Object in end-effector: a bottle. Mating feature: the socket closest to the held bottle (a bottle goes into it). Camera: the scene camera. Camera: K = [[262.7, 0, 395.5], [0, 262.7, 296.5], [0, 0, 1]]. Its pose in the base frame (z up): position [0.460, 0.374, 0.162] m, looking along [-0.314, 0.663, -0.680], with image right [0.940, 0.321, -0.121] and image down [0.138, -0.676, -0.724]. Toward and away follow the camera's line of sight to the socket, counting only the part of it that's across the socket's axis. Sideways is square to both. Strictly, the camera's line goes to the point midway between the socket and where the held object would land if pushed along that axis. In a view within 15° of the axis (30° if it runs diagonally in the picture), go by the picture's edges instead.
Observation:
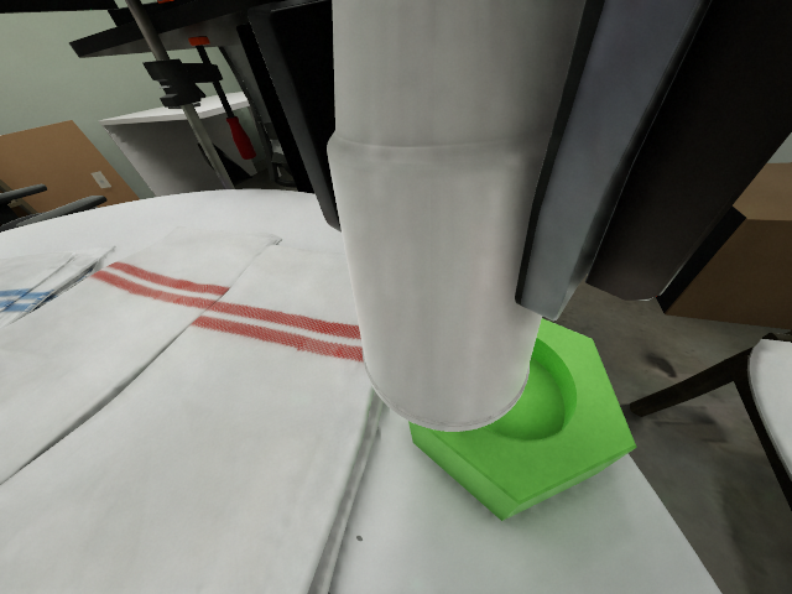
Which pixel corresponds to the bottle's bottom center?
[440, 346]
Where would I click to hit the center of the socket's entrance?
[505, 372]
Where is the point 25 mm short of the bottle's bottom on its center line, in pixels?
[440, 276]
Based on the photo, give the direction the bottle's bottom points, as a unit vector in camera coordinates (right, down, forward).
[0.12, 0.73, 0.67]
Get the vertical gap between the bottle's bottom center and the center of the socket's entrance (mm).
32 mm
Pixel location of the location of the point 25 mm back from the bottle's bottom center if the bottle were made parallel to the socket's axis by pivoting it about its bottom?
[440, 277]
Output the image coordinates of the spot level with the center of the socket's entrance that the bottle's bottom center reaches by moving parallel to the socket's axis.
[441, 399]
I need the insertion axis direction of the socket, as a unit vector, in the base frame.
[0.00, 0.00, -1.00]
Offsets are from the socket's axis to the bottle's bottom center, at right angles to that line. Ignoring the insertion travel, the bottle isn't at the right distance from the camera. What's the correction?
Move it farther from the camera.
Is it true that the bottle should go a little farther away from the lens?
Yes
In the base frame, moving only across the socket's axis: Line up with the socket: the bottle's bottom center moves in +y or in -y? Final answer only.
+y
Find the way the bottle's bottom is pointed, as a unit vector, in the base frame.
[0.00, -0.01, -1.00]
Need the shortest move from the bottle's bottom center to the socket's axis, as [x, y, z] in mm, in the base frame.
[21.2, 16.6, 0.0]
